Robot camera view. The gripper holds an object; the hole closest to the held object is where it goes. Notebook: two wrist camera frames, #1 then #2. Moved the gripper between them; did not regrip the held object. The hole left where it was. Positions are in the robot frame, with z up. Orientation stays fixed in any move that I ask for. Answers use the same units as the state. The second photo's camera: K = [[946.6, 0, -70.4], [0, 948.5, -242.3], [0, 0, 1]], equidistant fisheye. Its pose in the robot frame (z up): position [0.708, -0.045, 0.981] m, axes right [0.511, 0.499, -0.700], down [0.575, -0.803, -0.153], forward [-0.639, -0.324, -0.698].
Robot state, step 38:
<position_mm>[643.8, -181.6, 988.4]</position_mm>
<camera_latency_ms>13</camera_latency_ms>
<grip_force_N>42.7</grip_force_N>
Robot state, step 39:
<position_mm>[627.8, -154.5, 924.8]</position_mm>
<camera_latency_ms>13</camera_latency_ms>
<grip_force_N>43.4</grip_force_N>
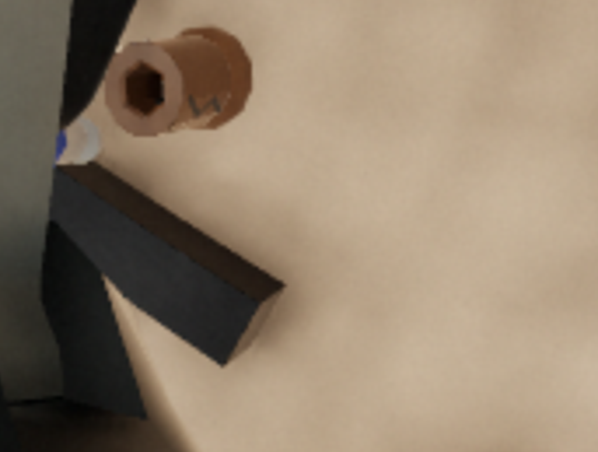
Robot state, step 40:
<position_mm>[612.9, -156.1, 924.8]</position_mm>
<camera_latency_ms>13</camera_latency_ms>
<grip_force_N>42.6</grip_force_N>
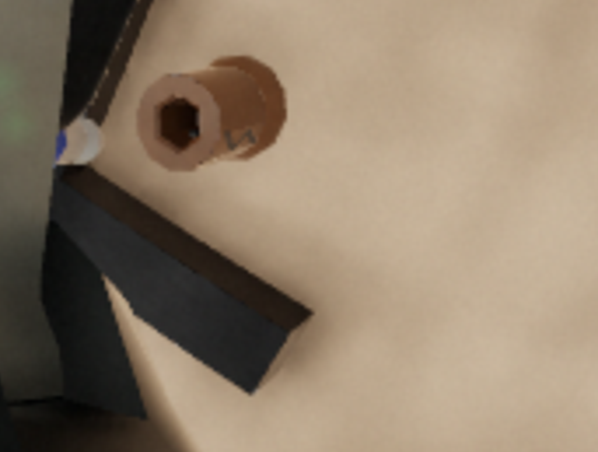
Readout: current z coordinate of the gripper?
924.8
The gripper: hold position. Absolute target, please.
[612.9, -156.1, 924.8]
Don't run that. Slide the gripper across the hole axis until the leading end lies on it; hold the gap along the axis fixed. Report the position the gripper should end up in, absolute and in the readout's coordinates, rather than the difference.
[616.2, -153.5, 924.8]
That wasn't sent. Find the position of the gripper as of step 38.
[643.8, -181.6, 988.4]
